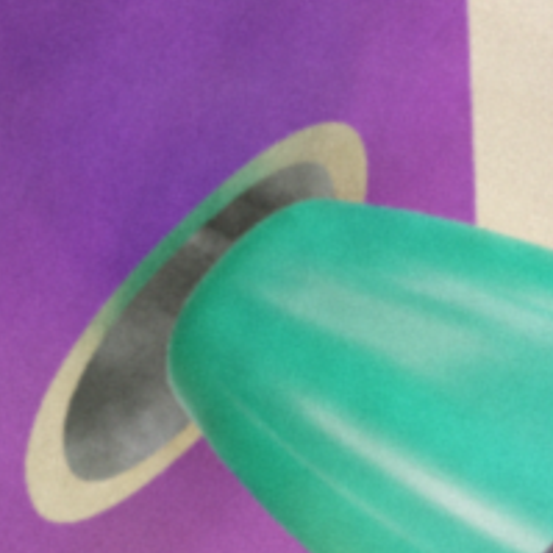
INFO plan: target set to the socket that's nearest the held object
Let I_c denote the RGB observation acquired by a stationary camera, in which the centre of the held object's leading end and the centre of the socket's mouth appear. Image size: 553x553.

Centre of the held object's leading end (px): (227, 281)
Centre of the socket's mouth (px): (203, 320)
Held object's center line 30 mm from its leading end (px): (461, 418)
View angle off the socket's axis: 61°
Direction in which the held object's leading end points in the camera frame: [-0.78, -0.48, 0.41]
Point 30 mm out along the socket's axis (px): (431, 454)
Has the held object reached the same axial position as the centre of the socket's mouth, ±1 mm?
Yes
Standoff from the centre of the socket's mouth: 1 mm
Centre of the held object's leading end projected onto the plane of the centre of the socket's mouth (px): (221, 277)
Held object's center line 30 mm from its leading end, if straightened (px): (457, 413)
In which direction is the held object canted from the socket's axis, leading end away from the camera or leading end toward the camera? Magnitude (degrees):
Toward, 3°
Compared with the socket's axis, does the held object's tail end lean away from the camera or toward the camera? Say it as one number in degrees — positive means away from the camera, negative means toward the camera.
3
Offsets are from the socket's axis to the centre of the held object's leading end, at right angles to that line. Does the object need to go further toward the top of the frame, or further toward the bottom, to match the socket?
Further toward the bottom
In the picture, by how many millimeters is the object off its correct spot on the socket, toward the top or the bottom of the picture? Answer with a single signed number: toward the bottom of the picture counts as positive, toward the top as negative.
-5 mm
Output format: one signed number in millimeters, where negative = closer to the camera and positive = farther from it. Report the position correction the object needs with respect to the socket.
1
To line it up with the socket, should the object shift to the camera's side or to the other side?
the other side
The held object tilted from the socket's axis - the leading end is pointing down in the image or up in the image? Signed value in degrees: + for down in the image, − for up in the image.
0
